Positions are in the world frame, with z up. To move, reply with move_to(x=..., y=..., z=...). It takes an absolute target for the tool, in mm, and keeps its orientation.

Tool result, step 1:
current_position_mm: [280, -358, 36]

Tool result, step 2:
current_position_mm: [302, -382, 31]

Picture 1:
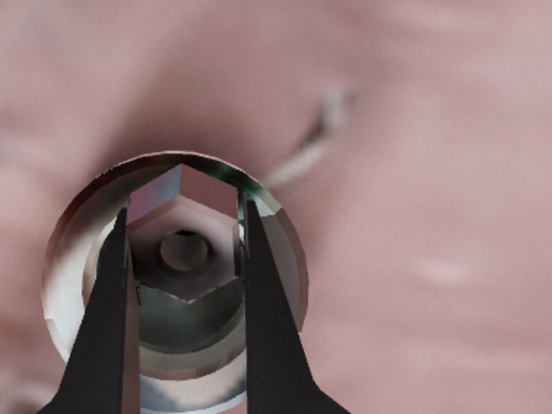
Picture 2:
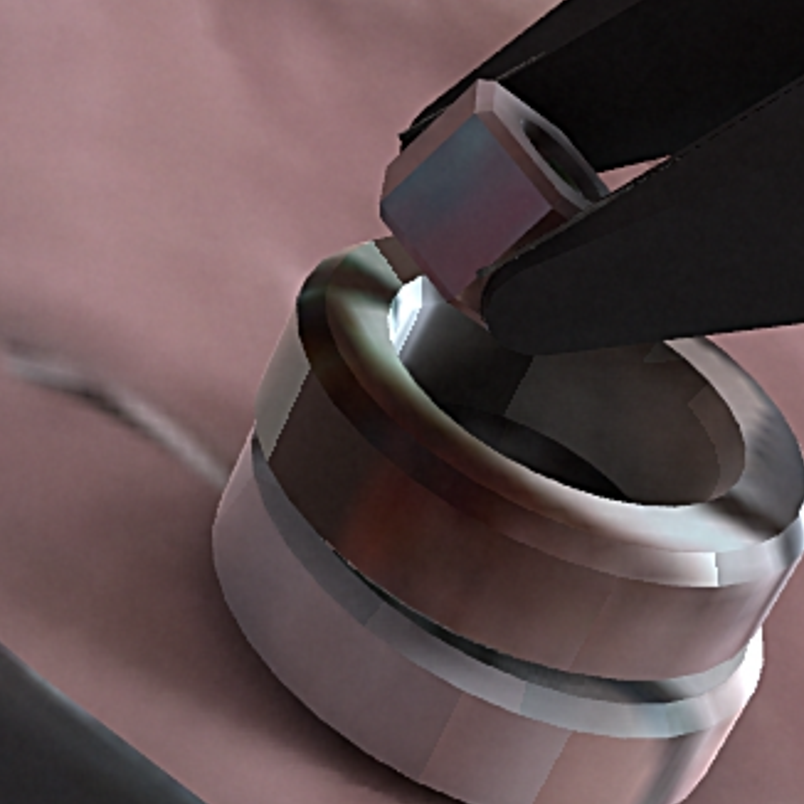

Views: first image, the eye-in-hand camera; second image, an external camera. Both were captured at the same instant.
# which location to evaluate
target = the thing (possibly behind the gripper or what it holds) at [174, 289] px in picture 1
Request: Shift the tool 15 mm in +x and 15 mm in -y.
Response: move_to(x=317, y=-397, z=31)
